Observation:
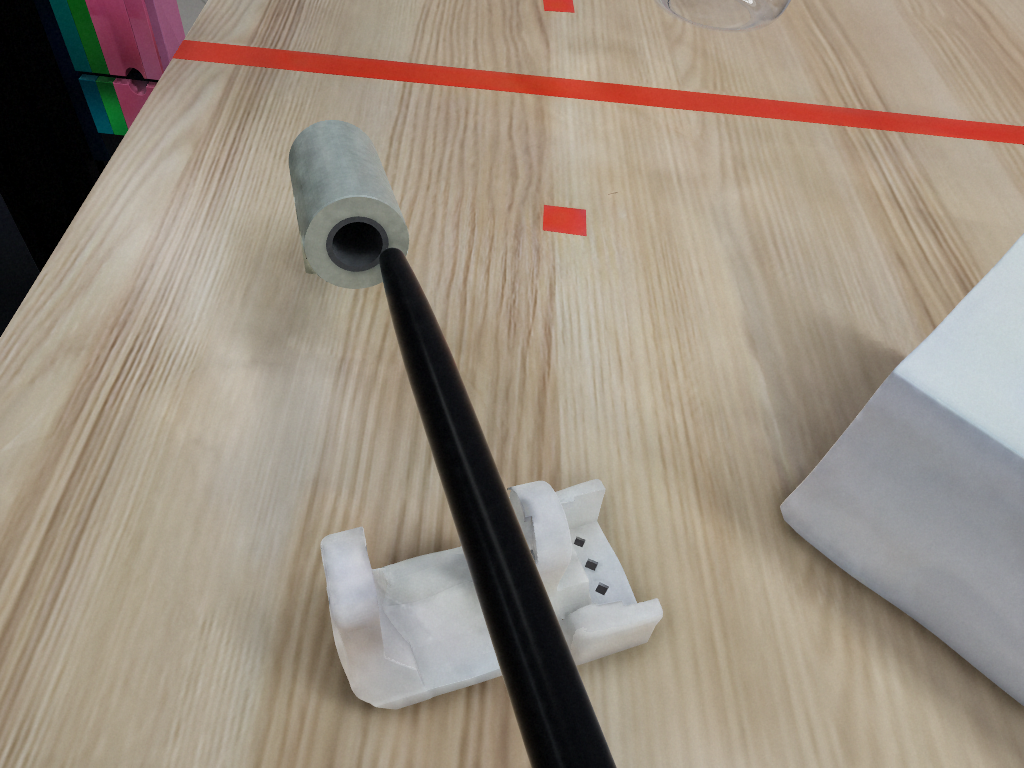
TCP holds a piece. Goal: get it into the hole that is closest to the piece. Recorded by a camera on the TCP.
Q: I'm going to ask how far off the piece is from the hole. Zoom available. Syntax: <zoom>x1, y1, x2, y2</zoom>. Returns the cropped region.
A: <zoom>290, 180, 460, 350</zoom>
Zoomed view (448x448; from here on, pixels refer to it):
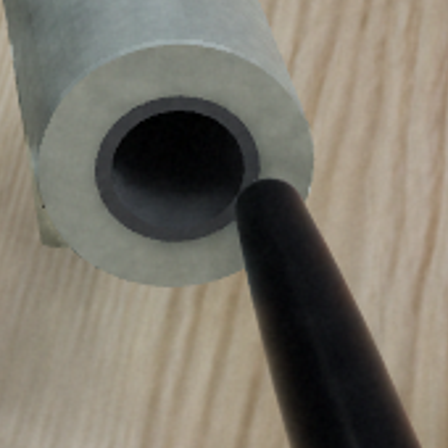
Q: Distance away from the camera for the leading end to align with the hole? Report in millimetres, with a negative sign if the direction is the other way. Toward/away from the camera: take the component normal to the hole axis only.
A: 2
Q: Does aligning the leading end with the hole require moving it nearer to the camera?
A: No
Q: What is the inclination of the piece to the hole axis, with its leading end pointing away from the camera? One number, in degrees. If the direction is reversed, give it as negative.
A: -1
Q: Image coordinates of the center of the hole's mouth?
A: (178, 170)
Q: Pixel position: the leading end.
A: (264, 197)
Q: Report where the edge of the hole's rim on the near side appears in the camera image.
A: (159, 113)
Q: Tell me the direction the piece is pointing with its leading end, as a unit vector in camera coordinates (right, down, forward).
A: [-0.30, -0.64, 0.71]
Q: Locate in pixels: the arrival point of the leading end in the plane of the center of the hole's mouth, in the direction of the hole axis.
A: (242, 132)
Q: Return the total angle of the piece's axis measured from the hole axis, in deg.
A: 1°
